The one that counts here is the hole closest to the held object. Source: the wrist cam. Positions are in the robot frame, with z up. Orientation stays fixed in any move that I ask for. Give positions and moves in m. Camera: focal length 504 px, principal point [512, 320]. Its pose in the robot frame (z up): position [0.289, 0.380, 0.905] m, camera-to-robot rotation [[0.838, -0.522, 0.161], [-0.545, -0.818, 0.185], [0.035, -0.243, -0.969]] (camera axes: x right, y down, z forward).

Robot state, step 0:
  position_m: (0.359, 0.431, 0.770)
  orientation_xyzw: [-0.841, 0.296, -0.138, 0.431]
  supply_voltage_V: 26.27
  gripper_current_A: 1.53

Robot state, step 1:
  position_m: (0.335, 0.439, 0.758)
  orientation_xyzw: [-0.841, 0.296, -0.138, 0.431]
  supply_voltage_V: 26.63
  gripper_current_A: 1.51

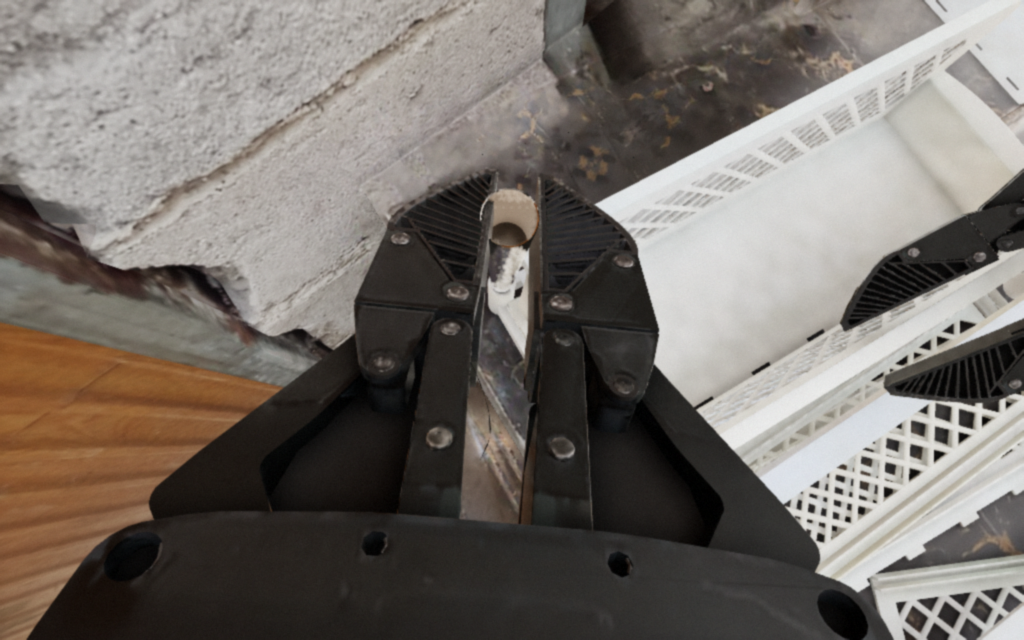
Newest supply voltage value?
26.63 V

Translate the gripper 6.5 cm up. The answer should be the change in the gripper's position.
(0.000, 0.000, 0.065)

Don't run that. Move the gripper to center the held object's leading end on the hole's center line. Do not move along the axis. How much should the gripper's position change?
(0.000, 0.000, 0.000)
